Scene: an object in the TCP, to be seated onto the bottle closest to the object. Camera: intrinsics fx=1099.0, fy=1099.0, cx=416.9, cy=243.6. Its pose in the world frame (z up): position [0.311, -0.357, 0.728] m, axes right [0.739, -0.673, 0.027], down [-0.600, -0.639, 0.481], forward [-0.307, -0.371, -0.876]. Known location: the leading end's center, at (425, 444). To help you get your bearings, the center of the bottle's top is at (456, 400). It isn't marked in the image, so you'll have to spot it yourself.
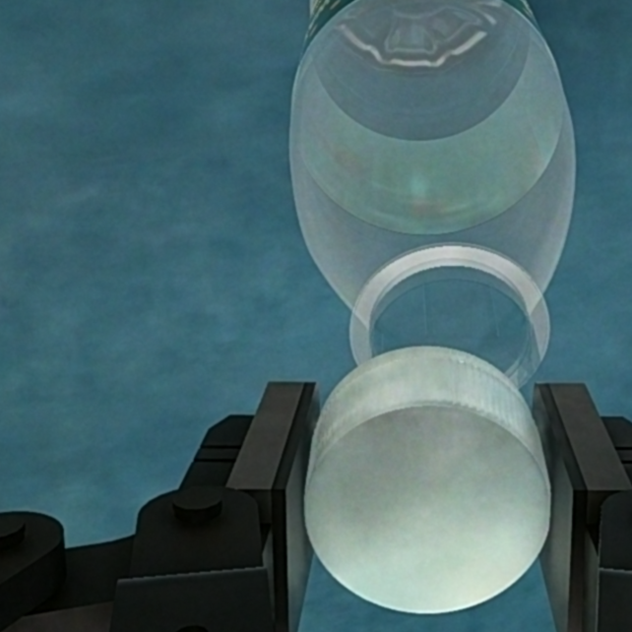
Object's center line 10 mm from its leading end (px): (426, 485)
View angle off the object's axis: 31°
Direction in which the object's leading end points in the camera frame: [-0.01, -0.35, 0.94]
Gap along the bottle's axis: 6.1 mm
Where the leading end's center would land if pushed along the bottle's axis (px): (424, 417)

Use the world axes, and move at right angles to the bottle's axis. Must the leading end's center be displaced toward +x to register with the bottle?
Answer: Yes

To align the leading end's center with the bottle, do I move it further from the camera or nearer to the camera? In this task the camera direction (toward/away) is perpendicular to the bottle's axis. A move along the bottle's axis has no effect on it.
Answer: Nearer

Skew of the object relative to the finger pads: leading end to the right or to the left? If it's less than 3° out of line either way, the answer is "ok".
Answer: ok

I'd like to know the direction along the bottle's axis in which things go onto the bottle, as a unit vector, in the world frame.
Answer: [0.00, 0.00, -1.00]

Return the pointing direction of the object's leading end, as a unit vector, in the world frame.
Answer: [-0.08, -0.11, -0.99]

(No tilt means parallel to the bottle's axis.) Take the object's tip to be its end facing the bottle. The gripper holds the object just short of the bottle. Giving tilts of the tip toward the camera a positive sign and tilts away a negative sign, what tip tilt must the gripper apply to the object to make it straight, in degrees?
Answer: +8°

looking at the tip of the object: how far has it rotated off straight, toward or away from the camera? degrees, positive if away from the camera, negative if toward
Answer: +8°

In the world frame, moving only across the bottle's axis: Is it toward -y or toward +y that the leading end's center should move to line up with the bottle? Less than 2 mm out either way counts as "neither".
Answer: neither
